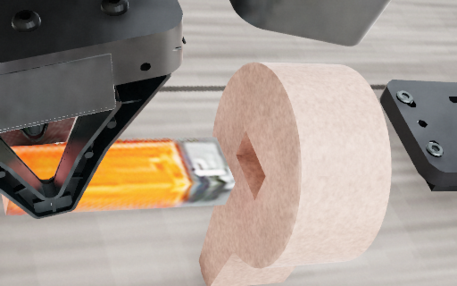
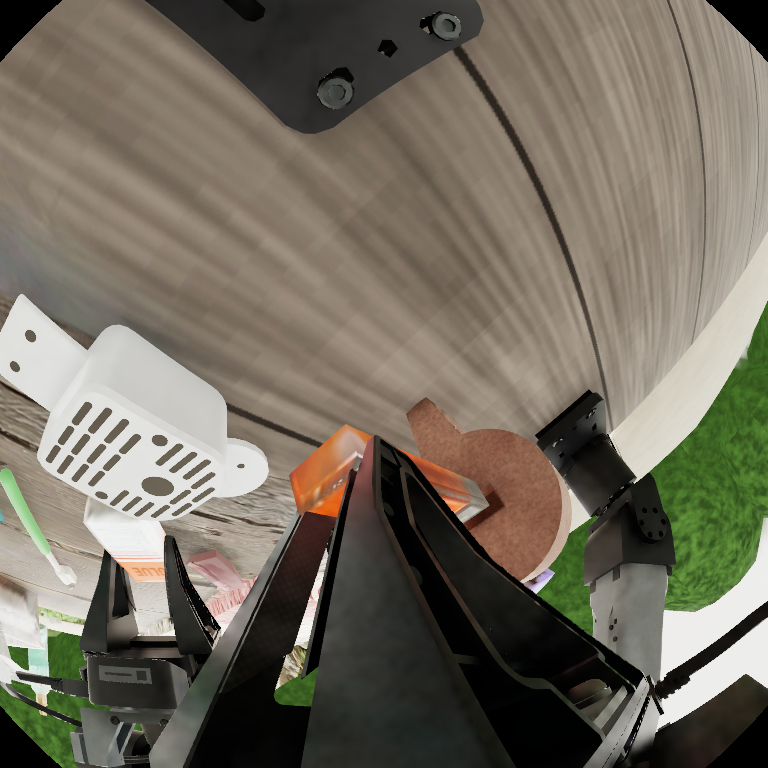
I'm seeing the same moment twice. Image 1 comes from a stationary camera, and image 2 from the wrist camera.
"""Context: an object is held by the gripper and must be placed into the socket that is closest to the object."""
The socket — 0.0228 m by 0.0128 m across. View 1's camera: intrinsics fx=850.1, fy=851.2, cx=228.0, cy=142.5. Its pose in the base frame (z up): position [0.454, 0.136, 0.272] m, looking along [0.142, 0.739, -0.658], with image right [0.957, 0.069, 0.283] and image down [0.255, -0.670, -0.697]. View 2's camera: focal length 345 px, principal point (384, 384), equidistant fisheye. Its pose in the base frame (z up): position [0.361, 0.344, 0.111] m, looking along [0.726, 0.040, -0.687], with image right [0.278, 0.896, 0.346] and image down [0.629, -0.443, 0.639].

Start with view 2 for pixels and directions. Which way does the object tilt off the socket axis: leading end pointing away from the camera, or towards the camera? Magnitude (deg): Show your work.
If it were straight, the object would be seen about 26° from end-on
It's seen about 25° from end-on
Its tail end leans 26 - 25 = 1° towards the camera, so its leading end points away from the camera
Answer: Away, 1°

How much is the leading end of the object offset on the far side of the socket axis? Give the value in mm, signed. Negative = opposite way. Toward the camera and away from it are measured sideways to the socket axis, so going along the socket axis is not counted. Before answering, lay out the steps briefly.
View 2: leading end at (460, 508), socket at (476, 509)
View 1: leading end at (220, 170), socket at (250, 165)
Let g be the gap along the axis, d the offset away from view 2's camera, and s the offset downward in view 2
s ≈ 1.6 mm
In view 2 it looks 6.2 mm out along the axis: 0.39 g + 0.92 d - 0.01 s = 6.2
In view 1 it looks 10.7 mm out along the axis: 0.9 g + 0.06 d - 0.43 s = 10.7
Solving: g = 12.6 mm, d = 1.4 mm
Answer: 1.4

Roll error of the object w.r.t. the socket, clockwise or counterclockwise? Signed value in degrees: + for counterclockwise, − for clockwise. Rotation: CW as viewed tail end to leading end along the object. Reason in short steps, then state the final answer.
Across its leading end, its midline runs from (440, 522) to (482, 493)
Matched to the socket, that would run from (440, 522) to (482, 493)
So it's rolled about 0°
Answer: 0

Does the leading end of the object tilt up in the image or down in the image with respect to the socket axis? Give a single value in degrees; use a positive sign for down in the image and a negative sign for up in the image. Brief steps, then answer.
Leading end at (460, 508)
50 mm back along its center line: (388, 490)
If it were straight, that would be at (389, 486)
The difference has a component of 4.1 px down in the image
At about 3.38 px/mm, that's 4.1 / 3.38 = 1.2 mm
Its tail end leans asin(1.2 / 50) = 1° that way, so its leading end points up in the image
Answer: -1
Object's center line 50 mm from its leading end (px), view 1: (85, 174)
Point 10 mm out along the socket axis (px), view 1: (225, 165)
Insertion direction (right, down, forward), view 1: [0.91, -0.01, 0.41]
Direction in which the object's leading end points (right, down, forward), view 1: [0.90, -0.01, 0.43]
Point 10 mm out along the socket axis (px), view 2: (467, 506)
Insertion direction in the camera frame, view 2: [0.59, 0.42, 0.69]
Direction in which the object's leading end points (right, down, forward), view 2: [0.60, 0.40, 0.70]
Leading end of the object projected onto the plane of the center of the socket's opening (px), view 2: (472, 511)
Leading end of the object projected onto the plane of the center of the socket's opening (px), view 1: (252, 169)

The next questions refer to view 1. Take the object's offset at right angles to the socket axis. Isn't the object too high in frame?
No

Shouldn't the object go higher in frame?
Yes
